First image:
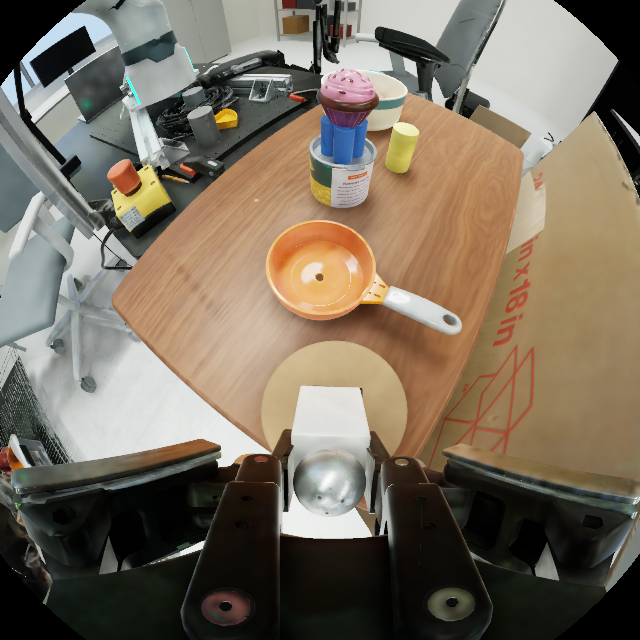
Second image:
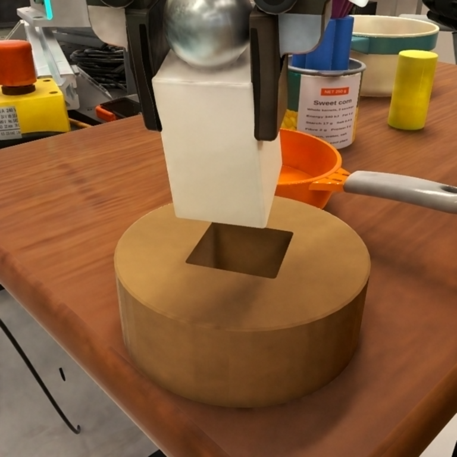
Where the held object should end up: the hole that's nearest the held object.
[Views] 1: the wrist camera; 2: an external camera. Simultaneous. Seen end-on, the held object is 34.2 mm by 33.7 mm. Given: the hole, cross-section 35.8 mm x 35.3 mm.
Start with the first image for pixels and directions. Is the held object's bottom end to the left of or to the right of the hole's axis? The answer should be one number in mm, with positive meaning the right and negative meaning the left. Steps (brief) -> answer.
Leading end at [329, 414], hole at [335, 412]
Gap along the axis ≈ 24.6 mm
Pushed straight in, it lands at [328, 413]
Its miss has a component of 7.2 px to the left
Scale that way ≈ 1.5 px/mm
Offset = 7.2 / 1.5 = 4.8 mm
Final answer: -4.8
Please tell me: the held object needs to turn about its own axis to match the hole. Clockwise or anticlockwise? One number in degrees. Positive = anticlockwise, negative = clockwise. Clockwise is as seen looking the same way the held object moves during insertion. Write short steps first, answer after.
Across its leading end, its midline runs from [300, 413] to [358, 414]
Matched to the hole, that would run from [300, 411] to [358, 415]
So it's rolled about 2° anticlockwise
Final answer: -2
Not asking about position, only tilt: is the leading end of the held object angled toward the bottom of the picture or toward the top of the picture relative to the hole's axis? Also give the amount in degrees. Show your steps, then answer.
Leading end at [329, 414]
50 mm back along its center line: [329, 458]
If it were straight, that would be at [332, 416]
The difference has a component of 42.8 px toward the bottom of the picture
At about 2.41 px/mm, that's 42.8 / 2.41 = 17.8 mm
Its rear end leans asin(17.8 / 50) = 21° that way, so its leading end points toward the top of the picture
Final answer: up, 21°
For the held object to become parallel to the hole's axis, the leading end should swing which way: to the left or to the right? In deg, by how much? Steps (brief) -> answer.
Leading end at [329, 414]
50 mm back along its center line: [329, 458]
If it were straight, that would be at [332, 416]
The difference has a component of 3.3 px to the left
At about 2.5 px/mm, that's 3.3 / 2.5 = 1.3 mm
Its rear end leans asin(1.3 / 50) = 1° that way, so its leading end points to the right
Final answer: left, 1°
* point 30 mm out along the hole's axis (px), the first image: [338, 413]
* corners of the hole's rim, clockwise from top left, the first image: [310, 384], [362, 388], [359, 440], [306, 437]
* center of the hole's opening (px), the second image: [241, 246]
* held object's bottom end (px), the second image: [230, 190]
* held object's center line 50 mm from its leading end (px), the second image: [215, 75]
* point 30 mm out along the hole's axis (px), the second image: [243, 177]
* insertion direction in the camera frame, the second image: [-0.01, 0.87, 0.50]
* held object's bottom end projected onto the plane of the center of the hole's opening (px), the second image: [230, 245]
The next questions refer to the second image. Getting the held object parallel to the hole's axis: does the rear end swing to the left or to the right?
right
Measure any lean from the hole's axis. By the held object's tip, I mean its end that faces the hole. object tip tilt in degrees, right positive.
6
